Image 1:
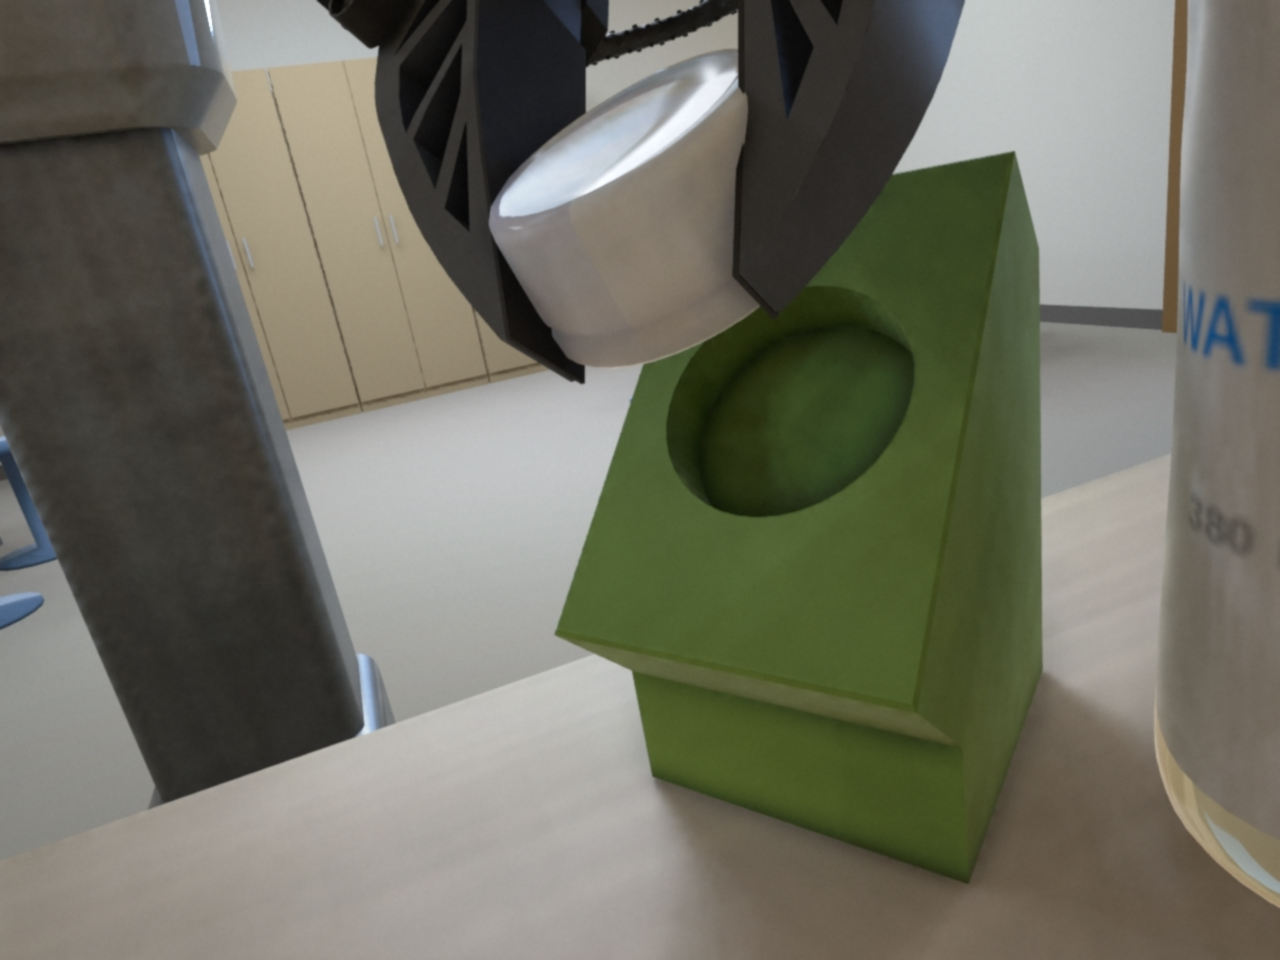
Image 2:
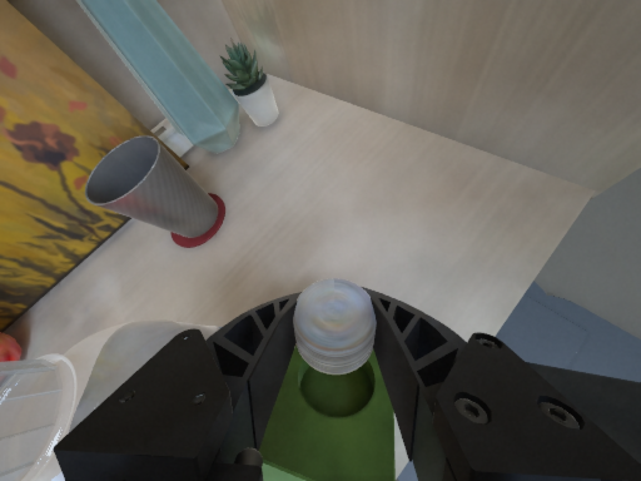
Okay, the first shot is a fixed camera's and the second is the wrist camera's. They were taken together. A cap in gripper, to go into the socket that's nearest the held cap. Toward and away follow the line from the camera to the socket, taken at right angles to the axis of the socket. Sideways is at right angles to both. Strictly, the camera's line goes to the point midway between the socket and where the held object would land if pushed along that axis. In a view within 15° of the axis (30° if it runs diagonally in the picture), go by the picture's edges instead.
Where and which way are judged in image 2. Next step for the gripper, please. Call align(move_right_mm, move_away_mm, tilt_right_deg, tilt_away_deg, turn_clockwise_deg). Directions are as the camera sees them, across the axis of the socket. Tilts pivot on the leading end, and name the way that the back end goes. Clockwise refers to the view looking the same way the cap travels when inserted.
align(0.5, 0.6, 0, 17, 0)
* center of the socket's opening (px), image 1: (779, 395)
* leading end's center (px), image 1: (687, 270)
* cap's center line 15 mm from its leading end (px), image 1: (634, 174)
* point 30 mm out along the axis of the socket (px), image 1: (695, 289)
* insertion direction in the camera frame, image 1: [0.53, 0.42, 0.74]
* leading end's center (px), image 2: (334, 331)
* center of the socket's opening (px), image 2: (336, 373)
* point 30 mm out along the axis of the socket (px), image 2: (335, 335)
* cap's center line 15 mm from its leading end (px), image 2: (334, 315)
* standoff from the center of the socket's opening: 33.3 mm
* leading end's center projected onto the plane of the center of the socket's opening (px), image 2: (335, 374)
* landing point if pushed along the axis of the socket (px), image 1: (782, 392)
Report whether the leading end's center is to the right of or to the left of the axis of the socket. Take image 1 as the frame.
right
